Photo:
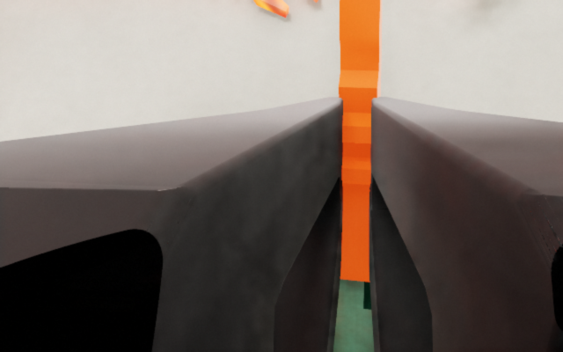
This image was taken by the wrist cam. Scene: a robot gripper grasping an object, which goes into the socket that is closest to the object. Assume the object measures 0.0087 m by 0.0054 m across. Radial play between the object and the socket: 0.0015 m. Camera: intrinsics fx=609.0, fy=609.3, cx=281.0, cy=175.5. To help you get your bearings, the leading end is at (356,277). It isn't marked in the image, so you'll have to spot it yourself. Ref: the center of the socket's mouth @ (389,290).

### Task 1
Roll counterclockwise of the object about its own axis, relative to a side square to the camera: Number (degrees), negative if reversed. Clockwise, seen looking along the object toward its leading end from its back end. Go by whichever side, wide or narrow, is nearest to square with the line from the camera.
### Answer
-7
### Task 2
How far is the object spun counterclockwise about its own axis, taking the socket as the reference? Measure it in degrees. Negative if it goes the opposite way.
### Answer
-6
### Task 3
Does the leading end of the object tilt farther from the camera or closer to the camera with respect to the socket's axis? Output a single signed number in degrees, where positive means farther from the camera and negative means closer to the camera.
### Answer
1
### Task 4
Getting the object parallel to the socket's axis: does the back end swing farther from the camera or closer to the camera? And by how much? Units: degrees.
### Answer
1 deg farther
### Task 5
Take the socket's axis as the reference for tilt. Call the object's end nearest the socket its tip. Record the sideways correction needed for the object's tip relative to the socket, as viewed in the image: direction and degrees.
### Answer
Left, 4°
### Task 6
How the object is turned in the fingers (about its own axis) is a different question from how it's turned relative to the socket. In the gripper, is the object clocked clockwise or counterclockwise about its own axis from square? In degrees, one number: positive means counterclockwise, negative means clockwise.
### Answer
-7
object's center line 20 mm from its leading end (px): (358,167)
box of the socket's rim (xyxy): [363, 267, 416, 314]
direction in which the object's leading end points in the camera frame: [0.04, 0.90, 0.43]
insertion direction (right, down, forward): [-0.03, 0.90, 0.43]
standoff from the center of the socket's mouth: 1.9 mm
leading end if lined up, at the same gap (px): (390,280)
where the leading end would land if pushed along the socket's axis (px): (355,287)
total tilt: 4 deg
